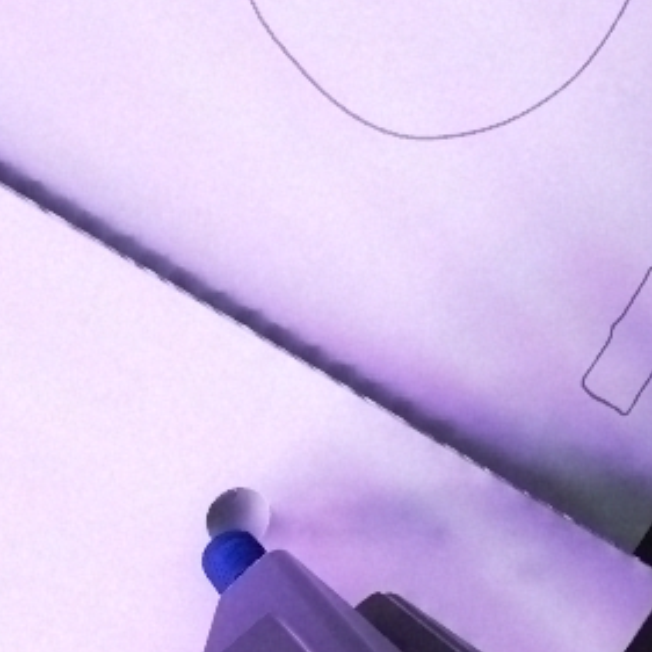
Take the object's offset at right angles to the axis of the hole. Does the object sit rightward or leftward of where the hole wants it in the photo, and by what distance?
Leftward, 5 mm
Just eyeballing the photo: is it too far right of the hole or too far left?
It's too far left.
